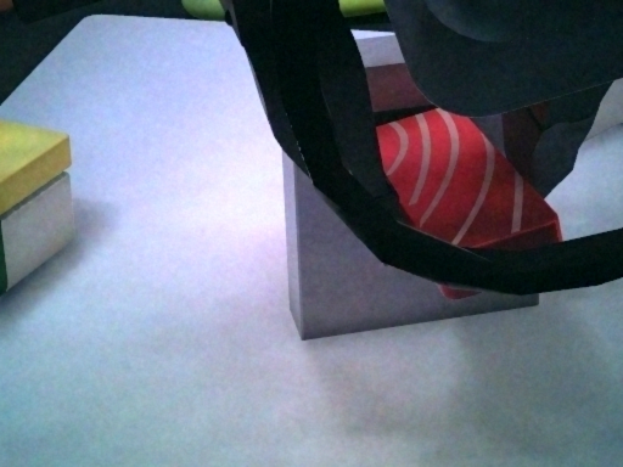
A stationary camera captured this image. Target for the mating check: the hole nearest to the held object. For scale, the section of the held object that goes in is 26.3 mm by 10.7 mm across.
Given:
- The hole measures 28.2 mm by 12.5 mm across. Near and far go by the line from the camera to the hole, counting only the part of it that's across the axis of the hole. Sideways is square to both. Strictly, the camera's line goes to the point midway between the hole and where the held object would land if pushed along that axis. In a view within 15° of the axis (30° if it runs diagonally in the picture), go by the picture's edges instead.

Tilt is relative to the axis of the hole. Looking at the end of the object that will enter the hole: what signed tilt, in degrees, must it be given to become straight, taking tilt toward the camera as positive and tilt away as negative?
6°
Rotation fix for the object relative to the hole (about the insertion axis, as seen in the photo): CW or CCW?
CW
